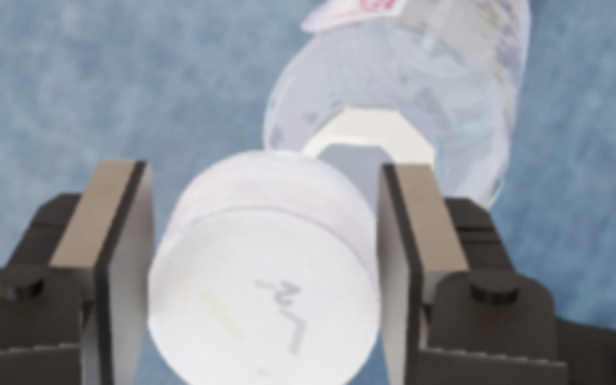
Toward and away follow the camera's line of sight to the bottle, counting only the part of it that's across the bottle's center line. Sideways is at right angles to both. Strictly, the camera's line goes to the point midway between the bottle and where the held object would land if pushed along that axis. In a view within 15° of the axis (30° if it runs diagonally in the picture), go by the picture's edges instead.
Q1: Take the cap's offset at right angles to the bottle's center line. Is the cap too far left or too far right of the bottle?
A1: left
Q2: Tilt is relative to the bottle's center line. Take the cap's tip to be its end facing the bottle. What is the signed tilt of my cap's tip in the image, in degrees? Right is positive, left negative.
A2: -10°
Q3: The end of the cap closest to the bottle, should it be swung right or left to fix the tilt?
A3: It should be swung right.
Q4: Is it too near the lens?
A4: Yes
